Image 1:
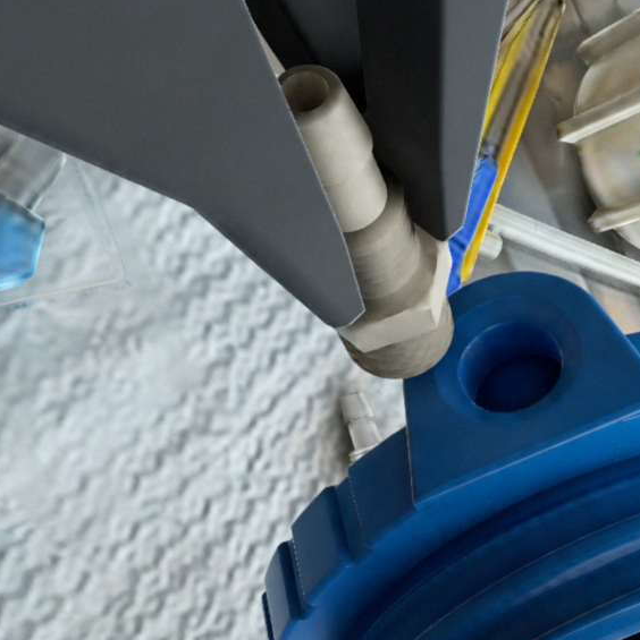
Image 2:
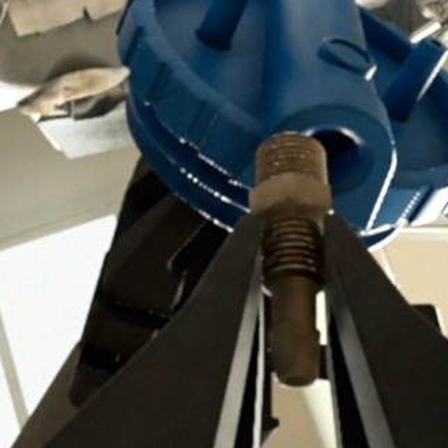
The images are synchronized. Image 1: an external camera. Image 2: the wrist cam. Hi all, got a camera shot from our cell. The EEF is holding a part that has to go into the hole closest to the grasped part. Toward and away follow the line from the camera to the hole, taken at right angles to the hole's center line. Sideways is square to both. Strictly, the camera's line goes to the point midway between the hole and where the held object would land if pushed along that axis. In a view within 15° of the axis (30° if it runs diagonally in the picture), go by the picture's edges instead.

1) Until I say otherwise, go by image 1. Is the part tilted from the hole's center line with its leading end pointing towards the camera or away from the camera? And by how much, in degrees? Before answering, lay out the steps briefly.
Leading end at (399, 331)
30 mm back along its center line: (344, 192)
If it were straight, that would be at (295, 159)
The difference has a component of 44.7 px towards the camera
At about 7.36 px/mm, that's 44.7 / 7.36 = 6.1 mm
Its back end leans asin(6.1 / 30) = 12° that way, so its leading end points away from the camera
Answer: away, 12°
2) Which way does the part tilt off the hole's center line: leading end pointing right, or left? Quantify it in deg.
left, 5°
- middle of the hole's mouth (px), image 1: (506, 357)
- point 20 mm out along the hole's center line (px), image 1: (462, 261)
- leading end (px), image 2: (290, 153)
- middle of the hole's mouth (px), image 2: (328, 161)
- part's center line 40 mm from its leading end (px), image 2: (295, 352)
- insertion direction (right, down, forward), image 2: [0.04, -0.53, 0.85]
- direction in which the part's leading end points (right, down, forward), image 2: [0.02, -0.70, 0.71]
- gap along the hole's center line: 8.1 mm
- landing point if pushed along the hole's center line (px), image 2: (290, 130)
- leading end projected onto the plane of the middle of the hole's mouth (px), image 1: (420, 365)
